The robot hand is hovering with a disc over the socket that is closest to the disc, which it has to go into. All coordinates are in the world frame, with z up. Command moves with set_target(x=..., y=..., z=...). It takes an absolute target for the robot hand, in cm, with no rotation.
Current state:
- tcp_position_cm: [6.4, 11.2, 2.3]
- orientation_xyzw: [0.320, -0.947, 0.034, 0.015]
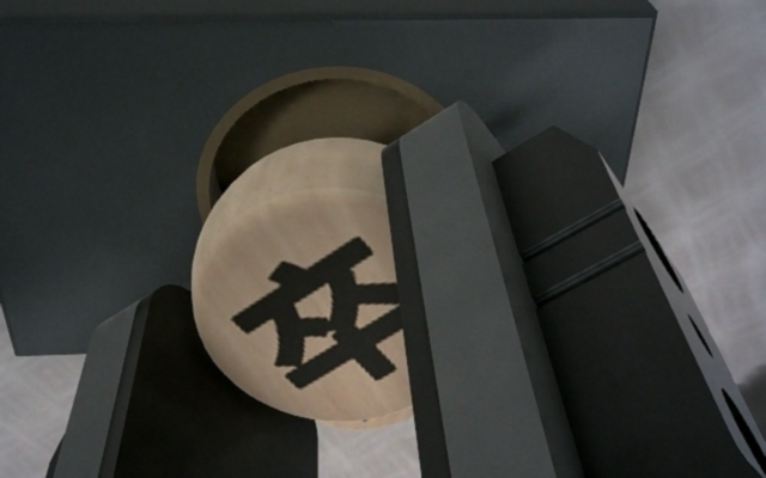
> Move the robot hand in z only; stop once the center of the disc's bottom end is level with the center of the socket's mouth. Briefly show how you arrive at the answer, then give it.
Now at [6.4, 11.2, 2.3]
Move by [0.0, 0.0, -1.1]
x: 6.4 + 0.0 = 6.4
y: 11.2 + 0.0 = 11.2
z: 2.3 - 1.1 = 1.2
Final answer: set_target(x=6.4, y=11.2, z=1.2)

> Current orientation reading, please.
[0.320, -0.947, 0.034, 0.015]
